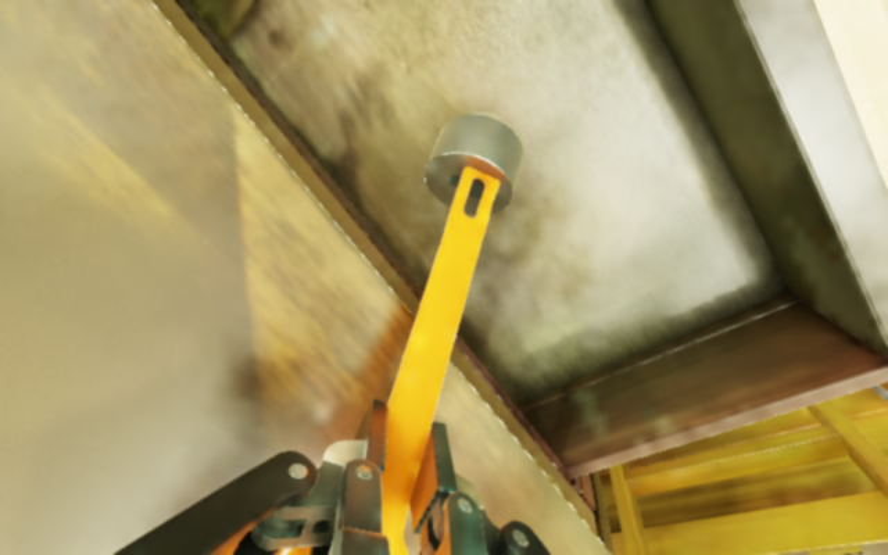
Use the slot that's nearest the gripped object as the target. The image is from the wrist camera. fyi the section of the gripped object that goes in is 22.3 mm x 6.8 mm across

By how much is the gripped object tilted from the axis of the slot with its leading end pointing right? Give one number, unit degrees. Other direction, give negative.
-1
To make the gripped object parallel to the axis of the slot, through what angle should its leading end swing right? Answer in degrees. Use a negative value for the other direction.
+1
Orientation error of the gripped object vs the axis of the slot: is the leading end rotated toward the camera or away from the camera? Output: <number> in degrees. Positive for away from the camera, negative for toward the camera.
+1
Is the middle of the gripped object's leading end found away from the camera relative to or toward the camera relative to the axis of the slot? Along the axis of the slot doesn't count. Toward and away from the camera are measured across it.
toward
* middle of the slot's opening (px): [467, 187]
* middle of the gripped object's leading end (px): [482, 174]
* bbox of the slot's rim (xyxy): [447, 174, 487, 199]
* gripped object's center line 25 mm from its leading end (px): [471, 209]
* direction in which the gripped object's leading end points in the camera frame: [0.28, -0.87, 0.41]
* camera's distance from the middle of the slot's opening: 23.1 cm
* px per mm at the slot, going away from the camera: 1.0
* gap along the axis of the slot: 1.0 mm
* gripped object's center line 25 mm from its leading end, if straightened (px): [470, 209]
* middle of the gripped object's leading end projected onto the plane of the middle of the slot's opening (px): [482, 173]
